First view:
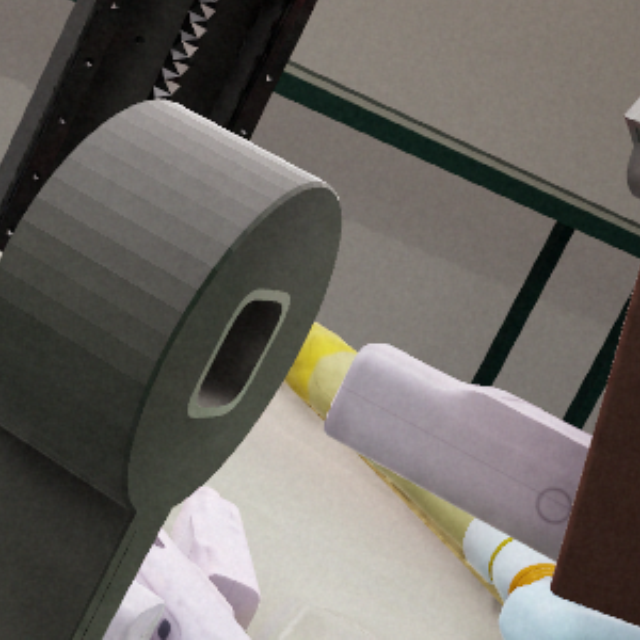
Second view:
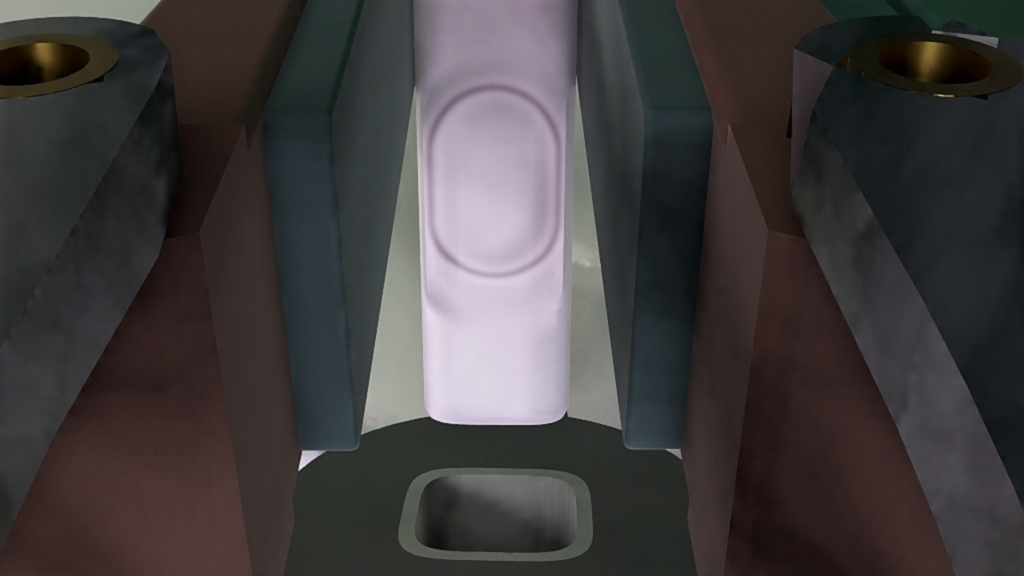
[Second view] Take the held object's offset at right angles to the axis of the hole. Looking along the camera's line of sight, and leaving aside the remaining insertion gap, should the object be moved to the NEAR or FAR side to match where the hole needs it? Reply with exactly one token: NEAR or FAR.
FAR
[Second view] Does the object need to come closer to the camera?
No.
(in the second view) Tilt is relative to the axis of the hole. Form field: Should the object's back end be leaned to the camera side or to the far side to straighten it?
The back end should be leaned 2° to the far side.
